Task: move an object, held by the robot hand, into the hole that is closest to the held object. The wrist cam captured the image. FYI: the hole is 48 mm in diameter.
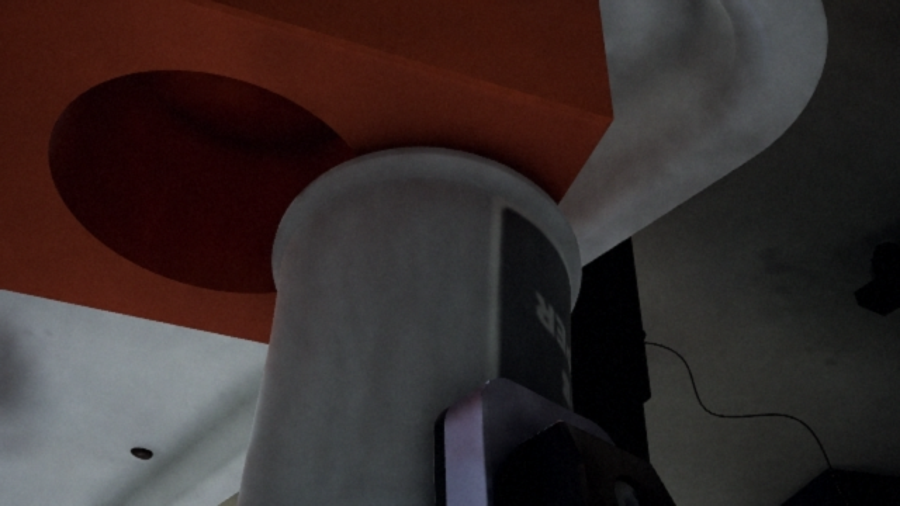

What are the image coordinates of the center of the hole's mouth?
(216, 198)
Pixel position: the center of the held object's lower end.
(427, 269)
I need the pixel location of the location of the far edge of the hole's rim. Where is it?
(214, 290)
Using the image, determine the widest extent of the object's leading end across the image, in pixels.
305
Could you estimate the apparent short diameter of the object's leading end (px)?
225
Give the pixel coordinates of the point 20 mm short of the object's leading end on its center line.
(419, 369)
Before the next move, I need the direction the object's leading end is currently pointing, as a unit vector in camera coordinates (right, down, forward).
[0.03, -0.66, 0.75]
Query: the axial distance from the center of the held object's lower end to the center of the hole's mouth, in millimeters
5.2
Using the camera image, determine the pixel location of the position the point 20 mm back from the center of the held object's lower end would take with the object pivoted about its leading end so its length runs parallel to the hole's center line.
(419, 383)
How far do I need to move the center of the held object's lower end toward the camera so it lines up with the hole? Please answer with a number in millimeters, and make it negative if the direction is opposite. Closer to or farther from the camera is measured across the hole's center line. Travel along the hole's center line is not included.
1.8
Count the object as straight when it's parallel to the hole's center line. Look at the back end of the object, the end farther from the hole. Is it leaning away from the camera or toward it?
Toward it
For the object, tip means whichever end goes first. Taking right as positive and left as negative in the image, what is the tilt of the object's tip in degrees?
2°
